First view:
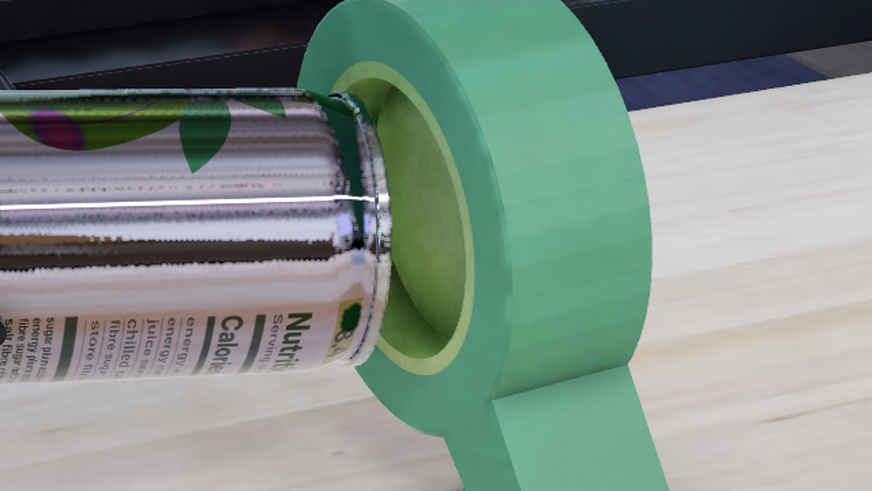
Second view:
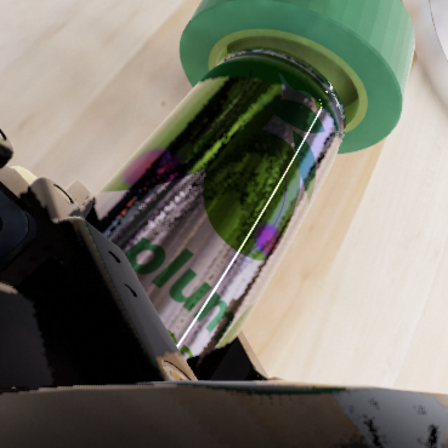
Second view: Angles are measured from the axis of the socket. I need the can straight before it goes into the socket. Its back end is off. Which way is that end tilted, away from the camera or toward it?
Toward the camera.
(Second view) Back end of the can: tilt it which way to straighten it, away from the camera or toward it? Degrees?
Away from the camera, 11°
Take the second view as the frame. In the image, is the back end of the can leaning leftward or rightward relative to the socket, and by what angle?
Leftward, 8°
